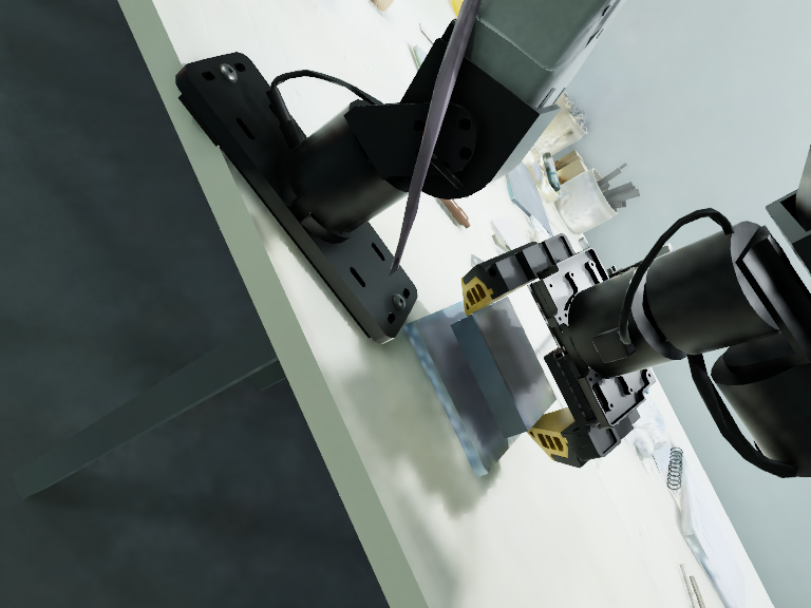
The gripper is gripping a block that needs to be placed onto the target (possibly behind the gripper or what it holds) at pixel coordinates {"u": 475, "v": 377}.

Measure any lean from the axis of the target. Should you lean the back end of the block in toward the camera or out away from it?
away

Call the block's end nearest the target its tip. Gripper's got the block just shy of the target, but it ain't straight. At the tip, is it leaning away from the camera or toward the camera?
Away

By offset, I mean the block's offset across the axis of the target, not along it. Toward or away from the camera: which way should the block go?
Toward the camera

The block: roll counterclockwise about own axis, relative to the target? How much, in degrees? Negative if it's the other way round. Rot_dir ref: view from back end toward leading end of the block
0

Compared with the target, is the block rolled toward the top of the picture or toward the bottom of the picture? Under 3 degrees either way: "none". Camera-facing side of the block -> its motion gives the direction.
none

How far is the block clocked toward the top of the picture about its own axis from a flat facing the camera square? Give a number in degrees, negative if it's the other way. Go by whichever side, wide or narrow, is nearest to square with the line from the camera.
-6
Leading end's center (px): [495, 367]
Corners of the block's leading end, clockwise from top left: [449, 323], [487, 305], [536, 407], [504, 438]
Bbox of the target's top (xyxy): [412, 298, 529, 474]
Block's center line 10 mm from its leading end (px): [506, 363]
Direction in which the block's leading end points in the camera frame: [-0.74, 0.39, 0.55]
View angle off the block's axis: 62 degrees
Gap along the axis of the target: 15 mm
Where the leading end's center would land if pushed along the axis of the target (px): [479, 374]
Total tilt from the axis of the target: 4 degrees
